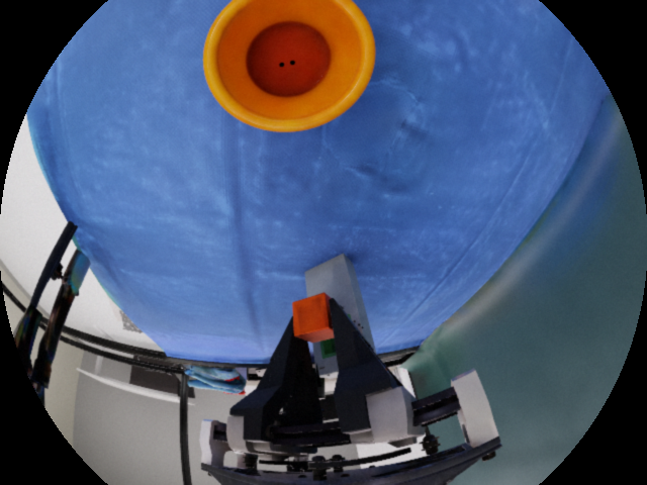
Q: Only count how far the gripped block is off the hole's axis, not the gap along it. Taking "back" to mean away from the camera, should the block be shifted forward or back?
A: back
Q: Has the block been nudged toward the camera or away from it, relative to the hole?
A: Toward it
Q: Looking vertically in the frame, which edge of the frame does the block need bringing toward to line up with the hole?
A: The bottom edge
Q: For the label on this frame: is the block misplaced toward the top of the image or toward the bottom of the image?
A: Top
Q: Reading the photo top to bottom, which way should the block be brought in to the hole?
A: Toward the bottom
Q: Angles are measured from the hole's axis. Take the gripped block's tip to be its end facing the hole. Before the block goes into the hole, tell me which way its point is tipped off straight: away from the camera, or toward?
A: Away
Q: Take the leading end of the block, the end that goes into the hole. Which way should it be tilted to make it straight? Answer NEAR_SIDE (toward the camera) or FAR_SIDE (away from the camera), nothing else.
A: NEAR_SIDE
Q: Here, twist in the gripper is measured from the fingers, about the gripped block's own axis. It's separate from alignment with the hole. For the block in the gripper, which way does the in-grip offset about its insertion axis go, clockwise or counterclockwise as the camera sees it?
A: clockwise
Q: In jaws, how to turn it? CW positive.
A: -4.5°
